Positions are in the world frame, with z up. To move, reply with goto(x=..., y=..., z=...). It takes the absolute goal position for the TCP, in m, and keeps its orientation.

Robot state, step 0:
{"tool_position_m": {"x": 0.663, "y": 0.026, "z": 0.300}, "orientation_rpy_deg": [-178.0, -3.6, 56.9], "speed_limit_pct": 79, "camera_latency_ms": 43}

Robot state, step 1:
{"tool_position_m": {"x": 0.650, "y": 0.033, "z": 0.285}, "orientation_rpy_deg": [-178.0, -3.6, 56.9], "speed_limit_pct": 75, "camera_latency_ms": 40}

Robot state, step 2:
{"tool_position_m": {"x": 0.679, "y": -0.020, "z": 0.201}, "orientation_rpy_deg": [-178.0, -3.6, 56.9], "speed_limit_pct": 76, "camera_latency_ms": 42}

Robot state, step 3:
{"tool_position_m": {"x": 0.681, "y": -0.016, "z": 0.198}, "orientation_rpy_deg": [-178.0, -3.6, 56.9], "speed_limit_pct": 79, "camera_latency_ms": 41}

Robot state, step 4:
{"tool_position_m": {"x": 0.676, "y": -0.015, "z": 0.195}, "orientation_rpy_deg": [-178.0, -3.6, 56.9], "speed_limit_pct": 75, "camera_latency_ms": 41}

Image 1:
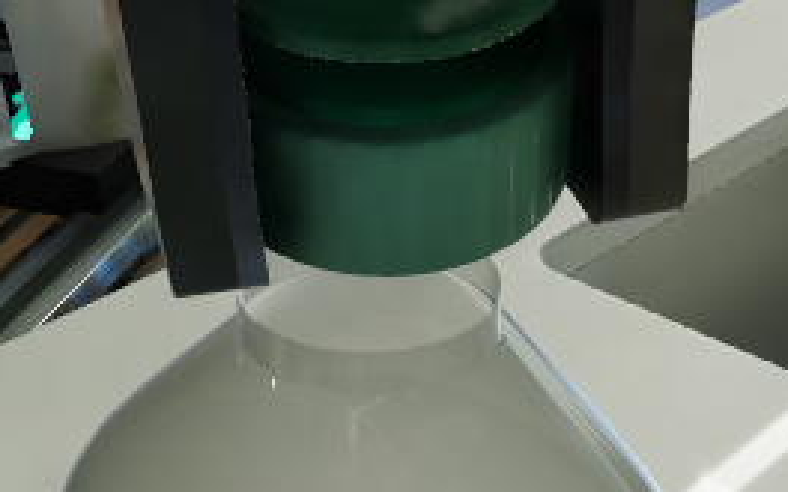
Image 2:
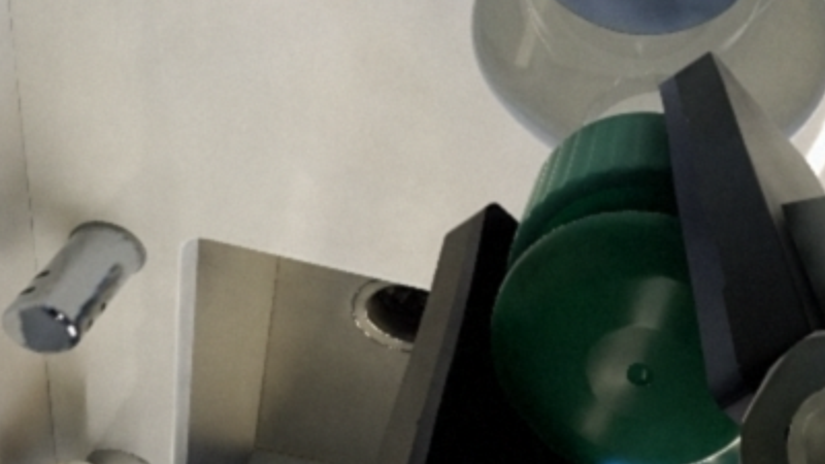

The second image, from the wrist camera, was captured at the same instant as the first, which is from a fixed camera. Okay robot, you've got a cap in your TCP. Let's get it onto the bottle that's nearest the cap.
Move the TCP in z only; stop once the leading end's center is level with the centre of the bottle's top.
goto(x=0.676, y=-0.015, z=0.178)
